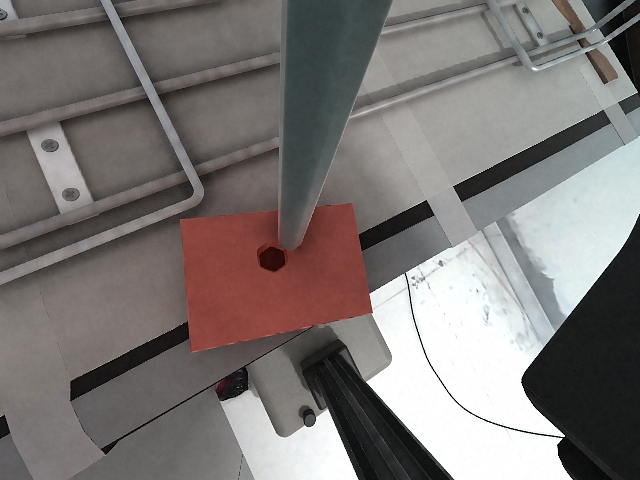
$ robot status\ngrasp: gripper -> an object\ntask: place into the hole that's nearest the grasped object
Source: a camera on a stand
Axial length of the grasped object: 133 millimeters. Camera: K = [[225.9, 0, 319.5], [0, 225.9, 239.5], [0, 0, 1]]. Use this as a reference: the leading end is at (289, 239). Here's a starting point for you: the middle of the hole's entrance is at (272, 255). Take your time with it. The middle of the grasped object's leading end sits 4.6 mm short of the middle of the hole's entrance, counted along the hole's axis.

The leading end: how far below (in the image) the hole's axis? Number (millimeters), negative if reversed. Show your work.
Leading end at (289, 239), hole at (272, 255)
Gap along the axis ≈ 4.6 mm
Pushed straight in, it lands at (288, 241)
Its miss has a component of 14.8 px up in the image
Scale that way ≈ 2.67 px/mm
Offset = 14.8 / 2.67 = 5.5 mm
=> -5.5
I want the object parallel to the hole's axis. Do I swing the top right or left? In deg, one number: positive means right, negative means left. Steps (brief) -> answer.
Leading end at (289, 239)
50 mm back along its center line: (307, 142)
If it were straight, that would be at (315, 182)
The difference has a component of 7.8 px left
At about 6.8 px/mm, that's 7.8 / 6.8 = 1.1 mm
Its top leans asin(1.1 / 50) = 1° that way, so its leading end points right
=> 1
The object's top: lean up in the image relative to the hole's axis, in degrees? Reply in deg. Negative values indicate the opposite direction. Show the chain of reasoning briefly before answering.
Leading end at (289, 239)
50 mm back along its center line: (307, 142)
If it were straight, that would be at (315, 182)
The difference has a component of 40.0 px up in the image
At about 6.38 px/mm, that's 40.0 / 6.38 = 6.3 mm
Its top leans asin(6.3 / 50) = 7° that way, so its leading end points down in the image
=> 7
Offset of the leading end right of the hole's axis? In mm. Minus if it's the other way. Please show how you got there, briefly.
Leading end at (289, 239), hole at (272, 255)
Gap along the axis ≈ 4.6 mm
Pushed straight in, it lands at (288, 241)
Its miss has a component of 15.7 px right
Scale that way ≈ 2.73 px/mm
Offset = 15.7 / 2.73 = 5.8 mm
=> 5.8
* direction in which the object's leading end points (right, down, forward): [-0.18, 0.29, 0.94]
